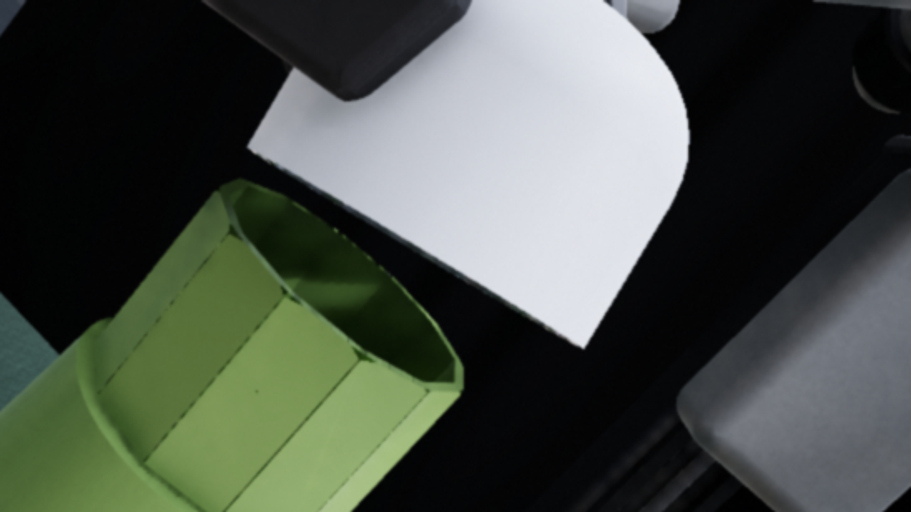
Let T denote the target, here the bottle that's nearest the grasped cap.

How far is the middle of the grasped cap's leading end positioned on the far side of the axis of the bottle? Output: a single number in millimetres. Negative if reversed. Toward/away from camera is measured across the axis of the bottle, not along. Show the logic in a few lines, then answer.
Bottom at (415, 252), bottle at (349, 282)
Gap along the axis ≈ 8.9 mm
Pushed straight on, it lands at (365, 308)
Its miss has a component of 9.2 px nearer to the camera
Scale that way ≈ 2.21 px/mm
Offset = 9.2 / 2.21 = 4.2 mm
Final answer: -4.2
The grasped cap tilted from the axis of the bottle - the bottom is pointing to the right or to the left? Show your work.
Bottom at (415, 252)
30 mm back along its center line: (549, 20)
If it were straight, that would be at (599, 42)
The difference has a component of 52.6 px to the left
At about 9.2 px/mm, that's 52.6 / 9.2 = 5.7 mm
Its tail end leans asin(5.7 / 30) = 11° that way, so its bottom points to the right
Final answer: Right
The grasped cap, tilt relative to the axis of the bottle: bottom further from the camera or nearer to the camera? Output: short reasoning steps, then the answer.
If it were straight, the grasped cap would be seen about 80° from end-on
It's seen about 90° from end-on
Its tail end leans 90 - 80 = 10° further from the camera, so its bottom points nearer to the camera
Final answer: Nearer
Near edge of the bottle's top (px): (314, 317)
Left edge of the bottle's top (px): (229, 178)
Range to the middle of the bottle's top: 10.0 cm
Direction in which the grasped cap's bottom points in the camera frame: [-0.50, 0.86, 0.03]
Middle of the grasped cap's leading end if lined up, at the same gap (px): (397, 227)
